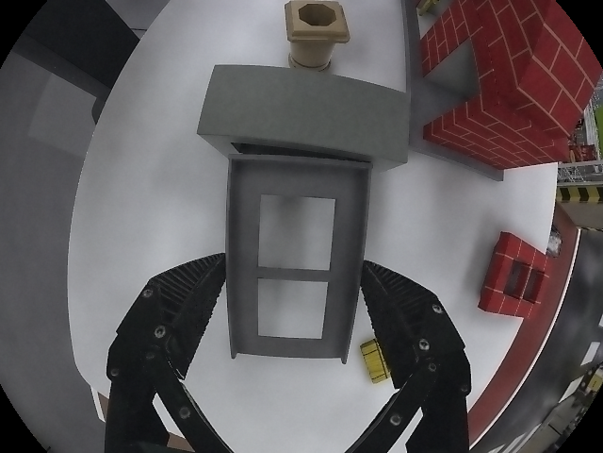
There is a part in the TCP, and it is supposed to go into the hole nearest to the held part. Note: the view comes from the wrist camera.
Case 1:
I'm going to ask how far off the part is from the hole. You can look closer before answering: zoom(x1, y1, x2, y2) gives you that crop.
zoom(90, 70, 430, 410)
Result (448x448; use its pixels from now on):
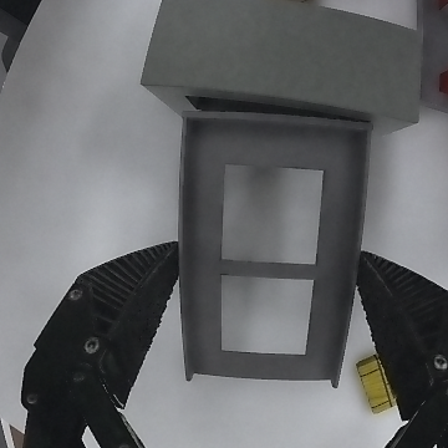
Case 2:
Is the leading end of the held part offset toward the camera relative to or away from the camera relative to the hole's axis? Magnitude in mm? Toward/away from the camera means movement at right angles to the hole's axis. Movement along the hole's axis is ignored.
Unclear from this view: probably between 14.0 mm toward and 3.0 mm toward. I'd look again from closer, or from another side.
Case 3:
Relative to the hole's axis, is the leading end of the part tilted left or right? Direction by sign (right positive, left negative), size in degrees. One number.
-4
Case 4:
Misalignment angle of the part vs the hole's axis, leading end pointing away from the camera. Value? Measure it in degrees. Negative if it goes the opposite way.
-4
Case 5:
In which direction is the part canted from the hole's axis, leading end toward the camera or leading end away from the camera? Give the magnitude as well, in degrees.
toward, 4 deg
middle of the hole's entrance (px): [277, 112]
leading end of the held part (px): [277, 118]
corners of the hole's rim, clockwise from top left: [184, 95], [371, 121], [353, 131], [196, 109]
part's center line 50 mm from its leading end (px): [270, 230]
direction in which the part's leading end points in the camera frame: [0.06, -0.99, -0.14]
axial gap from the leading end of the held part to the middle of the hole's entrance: 3.8 mm
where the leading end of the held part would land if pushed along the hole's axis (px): [278, 110]
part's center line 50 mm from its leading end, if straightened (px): [262, 230]
